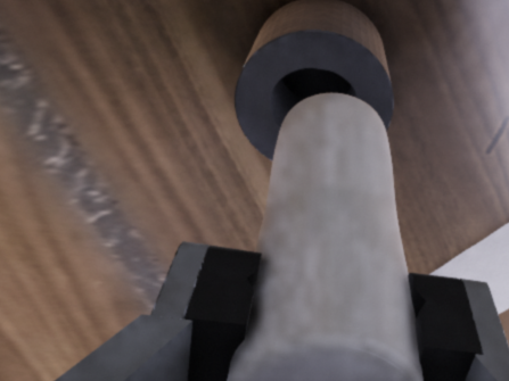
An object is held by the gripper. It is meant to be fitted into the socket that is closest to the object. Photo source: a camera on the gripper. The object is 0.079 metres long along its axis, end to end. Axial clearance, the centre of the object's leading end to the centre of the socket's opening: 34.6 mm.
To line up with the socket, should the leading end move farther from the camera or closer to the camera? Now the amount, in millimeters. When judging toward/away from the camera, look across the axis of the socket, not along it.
Farther, 9 mm

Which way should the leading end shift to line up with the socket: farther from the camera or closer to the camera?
Farther

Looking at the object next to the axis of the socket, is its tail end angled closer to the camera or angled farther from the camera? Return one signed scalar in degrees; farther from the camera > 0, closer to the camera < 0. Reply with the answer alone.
1

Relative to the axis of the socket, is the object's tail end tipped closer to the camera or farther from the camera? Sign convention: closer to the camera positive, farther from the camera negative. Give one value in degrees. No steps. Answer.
-1

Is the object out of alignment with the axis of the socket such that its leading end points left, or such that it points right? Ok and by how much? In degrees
0°

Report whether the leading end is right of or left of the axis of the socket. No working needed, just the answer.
Right

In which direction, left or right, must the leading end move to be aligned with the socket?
Left
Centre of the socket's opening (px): (314, 105)
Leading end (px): (333, 134)
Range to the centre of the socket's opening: 18.8 cm
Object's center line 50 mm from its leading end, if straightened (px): (329, 259)
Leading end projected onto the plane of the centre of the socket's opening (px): (335, 85)
